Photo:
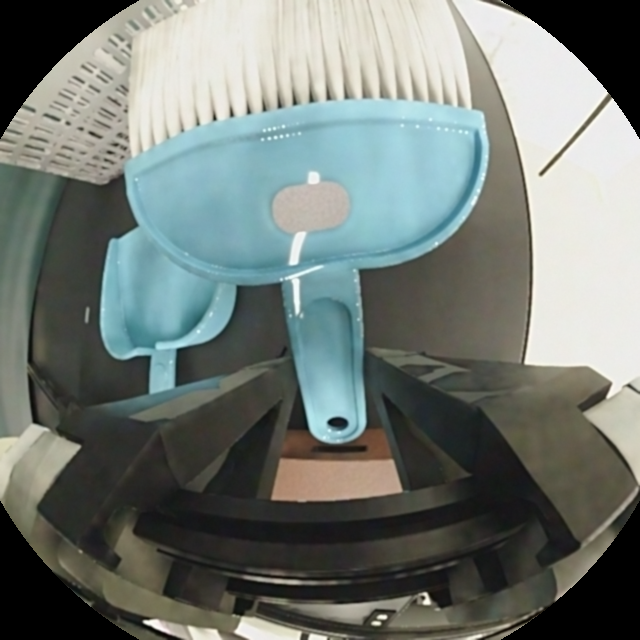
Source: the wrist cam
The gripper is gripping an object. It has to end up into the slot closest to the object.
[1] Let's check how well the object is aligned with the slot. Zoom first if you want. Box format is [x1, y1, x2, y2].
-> [160, 240, 440, 520]
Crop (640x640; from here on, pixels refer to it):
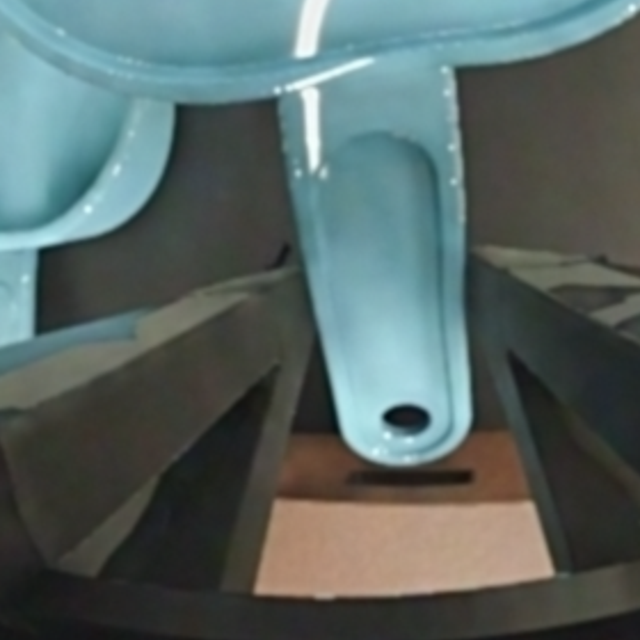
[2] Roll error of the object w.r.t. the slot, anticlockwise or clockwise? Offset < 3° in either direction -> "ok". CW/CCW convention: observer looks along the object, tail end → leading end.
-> anticlockwise
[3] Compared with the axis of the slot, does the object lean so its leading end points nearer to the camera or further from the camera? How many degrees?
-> further, 28.8°
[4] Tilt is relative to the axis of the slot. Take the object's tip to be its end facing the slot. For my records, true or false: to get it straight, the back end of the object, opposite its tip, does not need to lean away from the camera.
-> False
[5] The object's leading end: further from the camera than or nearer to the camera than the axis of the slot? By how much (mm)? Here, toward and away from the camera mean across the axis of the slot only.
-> nearer, 1.7 mm
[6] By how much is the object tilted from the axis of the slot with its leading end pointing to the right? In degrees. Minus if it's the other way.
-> +0.8
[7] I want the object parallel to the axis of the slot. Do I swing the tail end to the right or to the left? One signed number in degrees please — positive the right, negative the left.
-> +0.8
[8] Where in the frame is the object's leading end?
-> [408, 454]
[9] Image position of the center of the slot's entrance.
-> [409, 478]
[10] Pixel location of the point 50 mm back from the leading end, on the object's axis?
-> [390, 274]
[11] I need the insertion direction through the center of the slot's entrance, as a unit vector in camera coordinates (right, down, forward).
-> [0.08, 1.00, -0.06]
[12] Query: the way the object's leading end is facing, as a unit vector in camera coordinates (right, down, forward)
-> [0.10, 0.90, 0.43]
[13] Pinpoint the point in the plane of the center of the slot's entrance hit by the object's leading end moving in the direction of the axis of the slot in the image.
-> [409, 481]
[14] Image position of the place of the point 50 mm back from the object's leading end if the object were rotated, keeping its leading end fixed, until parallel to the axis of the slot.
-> [391, 233]
